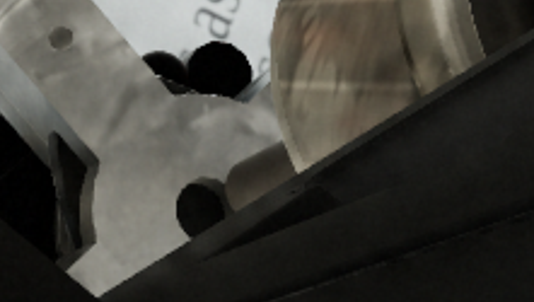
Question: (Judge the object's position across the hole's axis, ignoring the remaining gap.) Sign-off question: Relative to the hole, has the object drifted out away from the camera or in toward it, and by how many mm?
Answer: Out away from the camera, 4 mm
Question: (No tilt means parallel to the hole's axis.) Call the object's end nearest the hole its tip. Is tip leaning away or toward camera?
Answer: toward
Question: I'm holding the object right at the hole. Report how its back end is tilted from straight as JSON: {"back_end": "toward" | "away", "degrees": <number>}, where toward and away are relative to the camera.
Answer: {"back_end": "away", "degrees": 7}
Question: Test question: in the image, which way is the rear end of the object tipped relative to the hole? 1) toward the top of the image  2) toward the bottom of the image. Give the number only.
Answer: 1
